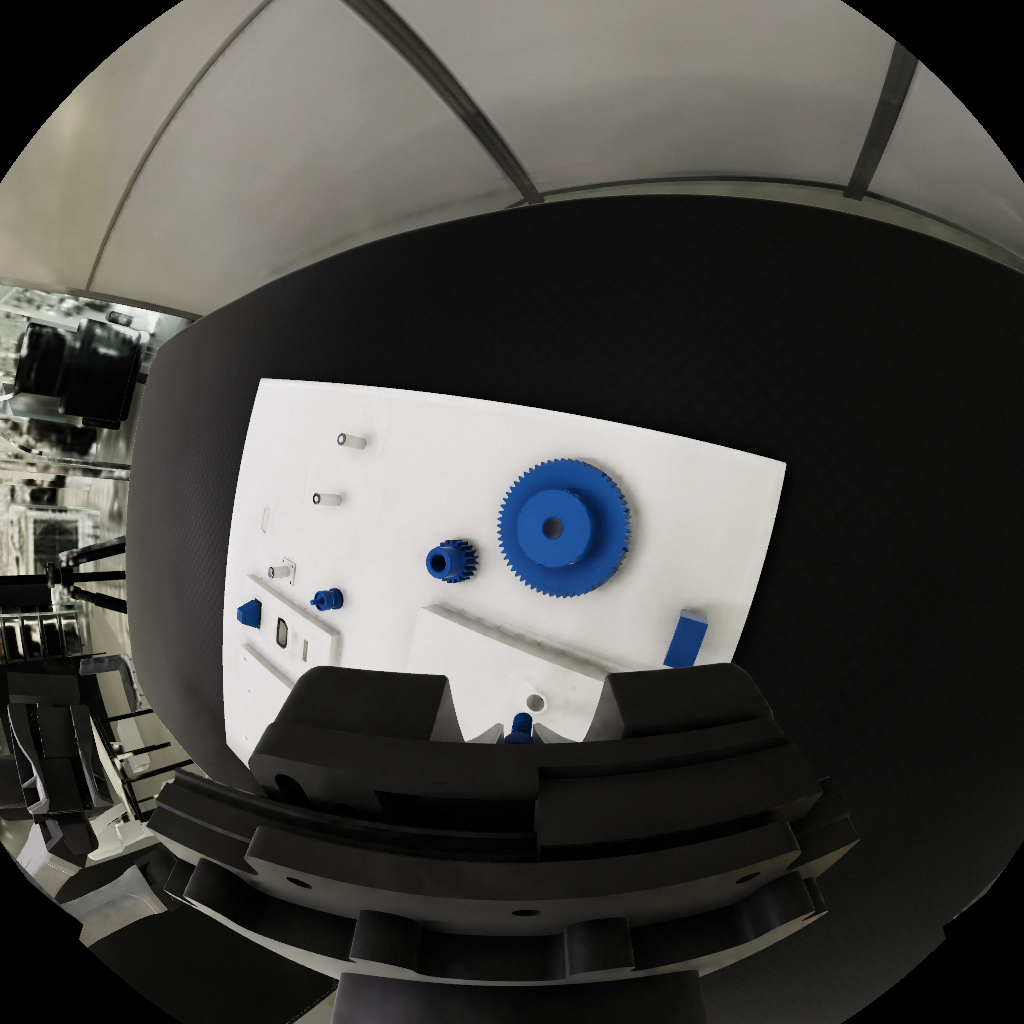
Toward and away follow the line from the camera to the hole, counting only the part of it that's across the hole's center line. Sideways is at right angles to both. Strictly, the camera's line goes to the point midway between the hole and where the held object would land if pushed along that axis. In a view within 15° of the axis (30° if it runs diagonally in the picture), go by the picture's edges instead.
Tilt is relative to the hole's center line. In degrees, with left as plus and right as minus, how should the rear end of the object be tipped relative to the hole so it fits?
+17°
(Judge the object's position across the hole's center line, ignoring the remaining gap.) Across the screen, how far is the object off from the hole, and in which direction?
1 mm to the right
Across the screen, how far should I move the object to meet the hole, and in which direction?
1 mm to the left
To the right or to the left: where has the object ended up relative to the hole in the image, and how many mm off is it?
To the right, 1 mm
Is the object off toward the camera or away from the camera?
toward the camera
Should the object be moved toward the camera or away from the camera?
away from the camera
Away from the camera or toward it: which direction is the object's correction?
Away from the camera.
